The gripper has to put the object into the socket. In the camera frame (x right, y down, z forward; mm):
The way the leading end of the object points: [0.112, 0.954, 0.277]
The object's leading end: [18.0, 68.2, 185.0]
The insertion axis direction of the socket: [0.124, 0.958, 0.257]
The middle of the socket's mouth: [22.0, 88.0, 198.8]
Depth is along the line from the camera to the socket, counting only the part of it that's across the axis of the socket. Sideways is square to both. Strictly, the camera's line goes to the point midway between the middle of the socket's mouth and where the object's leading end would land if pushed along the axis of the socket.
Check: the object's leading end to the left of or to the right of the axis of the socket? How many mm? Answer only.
Left, 1.0 mm
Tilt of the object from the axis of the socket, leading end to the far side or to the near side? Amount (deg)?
Far side, 1.2°
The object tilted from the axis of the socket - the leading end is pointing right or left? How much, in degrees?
Left, 0.7°
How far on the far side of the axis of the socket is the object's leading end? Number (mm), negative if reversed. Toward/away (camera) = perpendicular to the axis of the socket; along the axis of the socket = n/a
-8.2
